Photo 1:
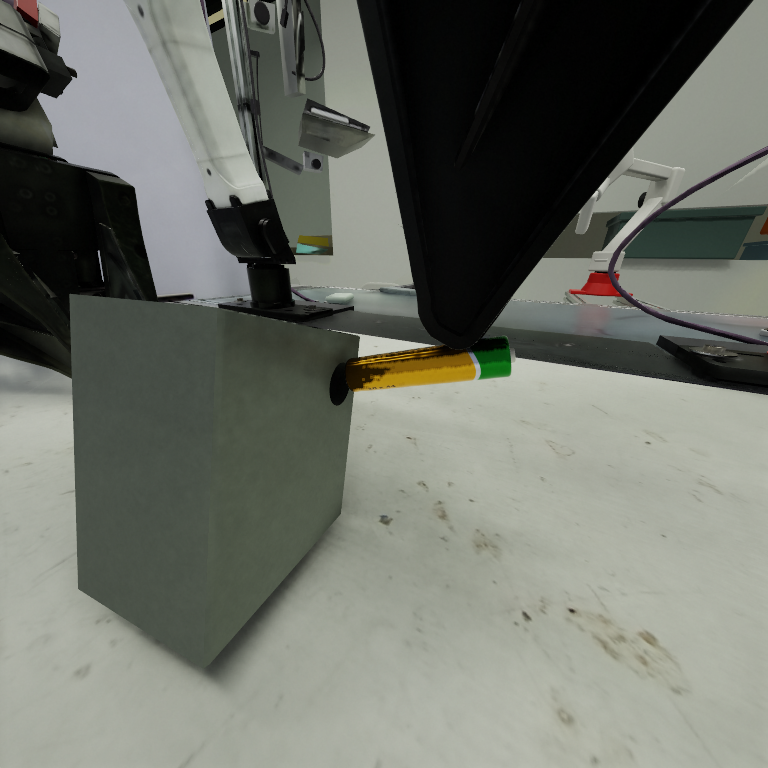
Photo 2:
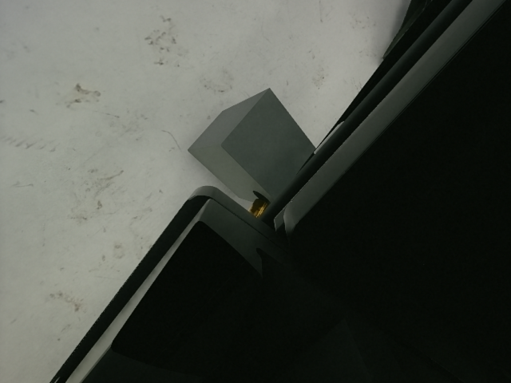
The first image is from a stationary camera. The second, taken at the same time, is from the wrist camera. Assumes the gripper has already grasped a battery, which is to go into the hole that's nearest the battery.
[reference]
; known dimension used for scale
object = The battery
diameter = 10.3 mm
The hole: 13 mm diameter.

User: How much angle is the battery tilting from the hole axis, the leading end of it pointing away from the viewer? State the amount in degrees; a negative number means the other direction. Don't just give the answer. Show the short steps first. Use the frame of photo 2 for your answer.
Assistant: If it were straight, the battery would be seen about 78° from end-on
It's seen about 64° from end-on
Its tail end leans 78 - 64 = 14° toward the viewer, so its leading end points away from the viewer
=> 14
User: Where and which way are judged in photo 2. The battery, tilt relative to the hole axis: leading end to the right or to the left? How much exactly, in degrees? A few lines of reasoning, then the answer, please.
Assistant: Leading end at [263, 203]
10 mm back along its center line: [254, 218]
If it were straight, that would be at [252, 218]
The difference has a component of 1.7 px to the right
At about 1.84 px/mm, that's 1.7 / 1.84 = 0.9 mm
Its tail end leans asin(0.9 / 10) = 5° that way, so its leading end points to the left
=> Left, 5 degrees
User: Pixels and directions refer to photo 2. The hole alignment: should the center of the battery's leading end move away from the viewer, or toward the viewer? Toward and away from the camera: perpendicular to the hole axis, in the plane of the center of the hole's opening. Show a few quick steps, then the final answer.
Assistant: Photo 2: leading end at [263, 203], hole at [261, 197]
Photo 1: leading end at [352, 375], hole at [340, 384]
Let g be the gap along the axis, d the offset away from photo 2's camera, and s the offset to the right in photo 2
s ≈ 2.6 mm
In photo 2 it looks 2.2 mm out along the axis: 0.97 g + 0.22 d = 2.2
In photo 1 it looks -3.1 mm across the axis (down is positive): 0.78 d - 0.62 s = -3.1
Solving: g = 2.7 mm, d = -1.9 mm
=> Away
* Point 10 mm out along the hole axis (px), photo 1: [371, 389]
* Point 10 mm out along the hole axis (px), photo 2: [251, 211]
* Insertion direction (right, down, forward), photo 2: [0.59, -0.77, 0.23]
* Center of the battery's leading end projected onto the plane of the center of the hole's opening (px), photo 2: [266, 200]
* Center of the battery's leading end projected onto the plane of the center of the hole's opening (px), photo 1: [343, 374]
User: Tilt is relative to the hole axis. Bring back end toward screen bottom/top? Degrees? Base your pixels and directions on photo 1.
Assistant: Toward screen bottom, 14°
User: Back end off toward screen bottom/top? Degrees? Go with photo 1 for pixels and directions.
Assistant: Toward screen top, 14°
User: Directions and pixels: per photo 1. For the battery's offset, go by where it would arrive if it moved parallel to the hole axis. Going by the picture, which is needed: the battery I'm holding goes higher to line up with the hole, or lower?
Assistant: lower
